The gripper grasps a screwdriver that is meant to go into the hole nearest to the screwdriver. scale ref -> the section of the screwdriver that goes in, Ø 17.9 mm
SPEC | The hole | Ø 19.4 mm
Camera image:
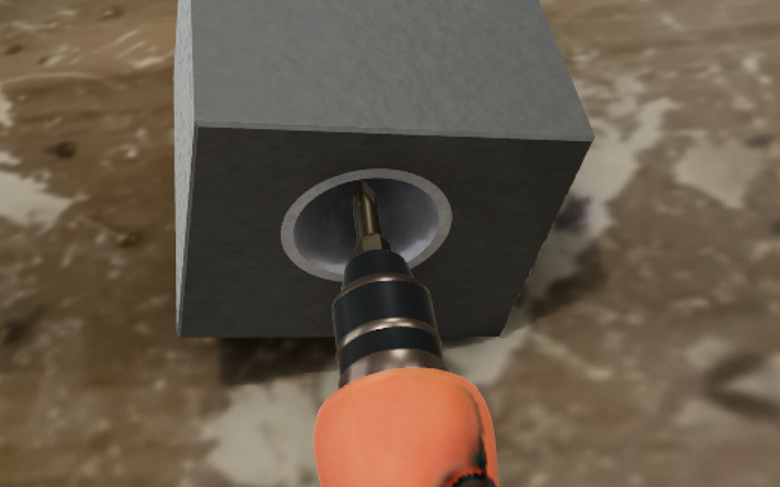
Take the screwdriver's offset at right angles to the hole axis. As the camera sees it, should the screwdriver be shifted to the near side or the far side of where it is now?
the far side

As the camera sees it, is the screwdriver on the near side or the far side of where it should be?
the near side

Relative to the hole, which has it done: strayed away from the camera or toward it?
toward
